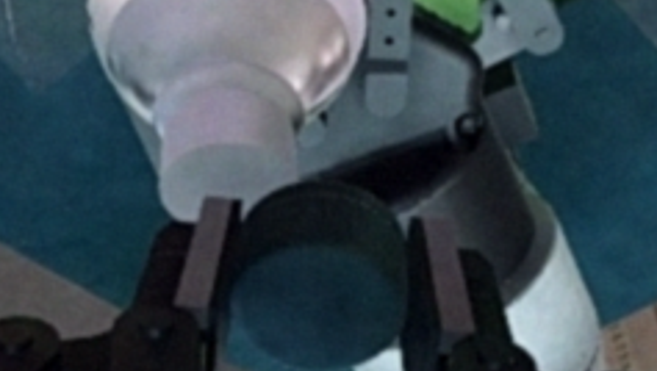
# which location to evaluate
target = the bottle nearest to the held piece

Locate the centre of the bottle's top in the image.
[228, 191]
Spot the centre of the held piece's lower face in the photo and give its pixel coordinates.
[321, 248]
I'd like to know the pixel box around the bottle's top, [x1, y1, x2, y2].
[159, 143, 297, 234]
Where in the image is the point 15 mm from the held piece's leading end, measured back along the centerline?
[318, 302]
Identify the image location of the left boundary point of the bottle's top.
[159, 194]
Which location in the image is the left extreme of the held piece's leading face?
[236, 246]
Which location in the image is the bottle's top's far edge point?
[232, 234]
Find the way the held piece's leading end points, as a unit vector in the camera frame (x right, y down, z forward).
[0.04, -0.54, 0.84]
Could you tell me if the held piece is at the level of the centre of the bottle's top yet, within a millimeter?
No
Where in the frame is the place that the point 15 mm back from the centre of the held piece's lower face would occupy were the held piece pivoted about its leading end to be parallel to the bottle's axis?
[326, 316]
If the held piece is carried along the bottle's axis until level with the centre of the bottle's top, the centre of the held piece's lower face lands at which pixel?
[316, 191]
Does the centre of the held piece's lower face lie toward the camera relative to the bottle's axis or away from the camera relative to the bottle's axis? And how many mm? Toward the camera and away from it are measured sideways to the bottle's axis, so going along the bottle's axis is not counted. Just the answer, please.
Away, 1.0 mm
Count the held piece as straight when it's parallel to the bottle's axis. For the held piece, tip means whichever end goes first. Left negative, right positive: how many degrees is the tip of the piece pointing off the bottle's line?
5°
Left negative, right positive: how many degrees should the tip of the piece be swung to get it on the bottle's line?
-5°
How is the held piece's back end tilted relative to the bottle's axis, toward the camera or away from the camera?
Toward
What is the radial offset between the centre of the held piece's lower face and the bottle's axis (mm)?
17.2 mm
